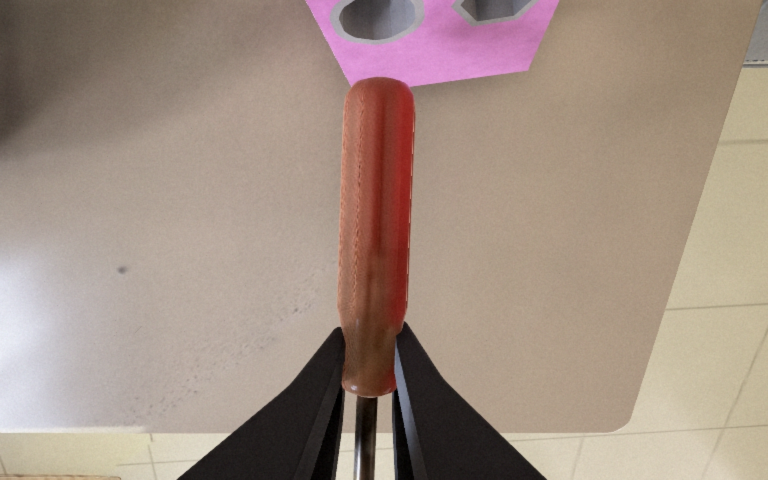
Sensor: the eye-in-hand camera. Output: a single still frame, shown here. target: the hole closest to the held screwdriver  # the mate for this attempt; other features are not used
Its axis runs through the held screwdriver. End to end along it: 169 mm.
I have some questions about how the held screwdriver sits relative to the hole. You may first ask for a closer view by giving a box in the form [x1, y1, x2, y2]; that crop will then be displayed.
[150, 0, 570, 420]
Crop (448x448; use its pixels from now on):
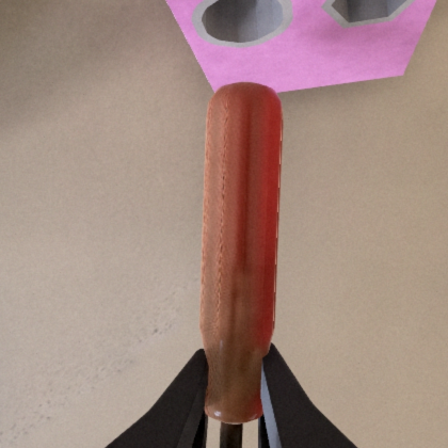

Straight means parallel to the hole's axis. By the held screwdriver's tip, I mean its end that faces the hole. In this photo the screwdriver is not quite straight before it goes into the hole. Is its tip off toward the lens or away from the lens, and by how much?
Toward the lens, 5°

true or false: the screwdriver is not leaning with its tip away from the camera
true

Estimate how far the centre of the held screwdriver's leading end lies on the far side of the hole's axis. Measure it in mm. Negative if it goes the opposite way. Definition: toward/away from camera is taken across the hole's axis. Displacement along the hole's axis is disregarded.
-0.2

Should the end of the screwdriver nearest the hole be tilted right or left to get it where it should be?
left

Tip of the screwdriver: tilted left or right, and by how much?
Right by 7°
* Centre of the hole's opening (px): (242, 19)
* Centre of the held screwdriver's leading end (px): (246, 85)
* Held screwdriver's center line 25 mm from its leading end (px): (242, 193)
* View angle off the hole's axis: 58 degrees
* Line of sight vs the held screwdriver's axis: 71 degrees
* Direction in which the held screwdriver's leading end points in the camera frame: [0.04, -1.00, -0.04]
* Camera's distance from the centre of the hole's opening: 11.5 cm
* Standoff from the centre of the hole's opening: 16.0 mm
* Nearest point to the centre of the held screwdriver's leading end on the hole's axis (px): (248, 85)
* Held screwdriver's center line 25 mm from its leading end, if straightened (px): (255, 191)
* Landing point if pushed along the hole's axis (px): (241, 19)
